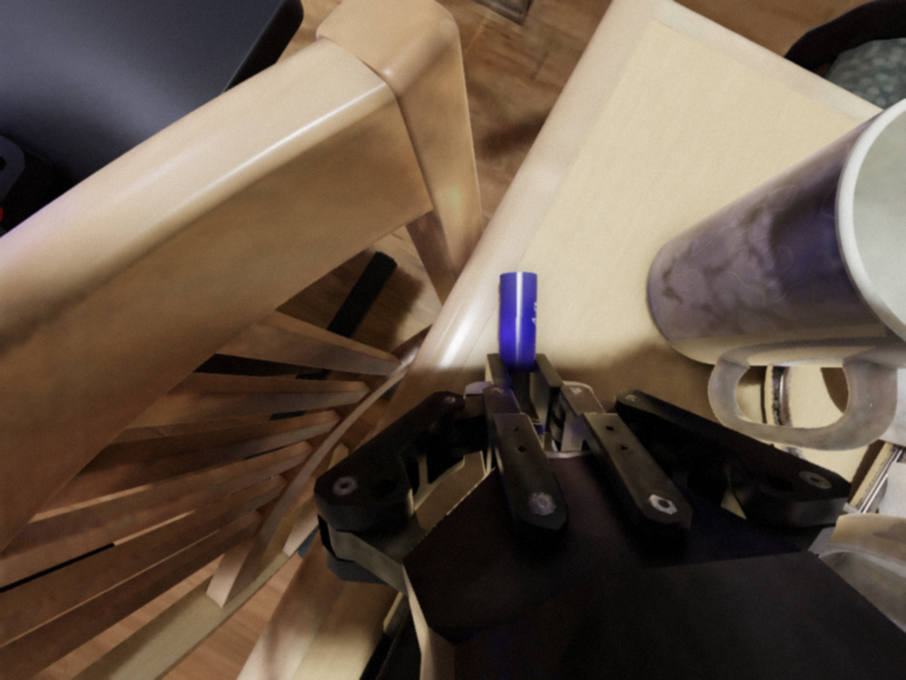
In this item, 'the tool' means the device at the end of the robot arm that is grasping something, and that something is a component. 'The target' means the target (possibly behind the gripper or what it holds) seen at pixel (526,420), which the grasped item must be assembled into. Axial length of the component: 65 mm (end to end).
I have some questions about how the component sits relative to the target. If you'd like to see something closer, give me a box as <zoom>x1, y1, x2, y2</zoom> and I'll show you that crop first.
<zoom>440, 310, 570, 440</zoom>
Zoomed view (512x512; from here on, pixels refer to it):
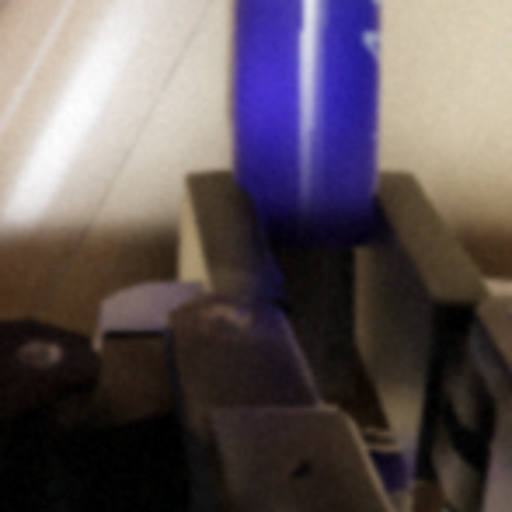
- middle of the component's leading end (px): (300, 387)
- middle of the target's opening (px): (342, 435)
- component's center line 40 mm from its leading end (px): (307, 64)
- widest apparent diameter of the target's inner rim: 125 px
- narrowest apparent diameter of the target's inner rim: 18 px
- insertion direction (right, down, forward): [-0.10, 0.99, -0.06]
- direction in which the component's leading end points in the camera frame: [-0.02, 1.00, 0.00]
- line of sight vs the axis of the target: 82 degrees
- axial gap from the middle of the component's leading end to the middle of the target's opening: 5.5 mm
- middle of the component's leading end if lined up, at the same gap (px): (345, 391)
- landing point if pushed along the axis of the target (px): (296, 432)
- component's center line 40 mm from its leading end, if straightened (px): (326, 66)
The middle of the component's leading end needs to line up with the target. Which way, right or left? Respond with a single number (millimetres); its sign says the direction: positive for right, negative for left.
5.5
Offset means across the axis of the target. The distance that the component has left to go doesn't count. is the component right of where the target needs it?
no
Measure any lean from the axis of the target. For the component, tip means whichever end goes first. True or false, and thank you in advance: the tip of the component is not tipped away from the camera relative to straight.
False
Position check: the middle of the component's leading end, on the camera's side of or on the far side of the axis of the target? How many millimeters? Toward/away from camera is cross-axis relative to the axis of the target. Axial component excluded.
Hard to tell from this view: somewhere between 5.0 mm to the camera's side and 8.0 mm to the far side. I'd look again from closer, or from another side.
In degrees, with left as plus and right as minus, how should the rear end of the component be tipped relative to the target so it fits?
-3°
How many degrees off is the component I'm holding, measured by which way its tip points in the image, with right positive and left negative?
3°
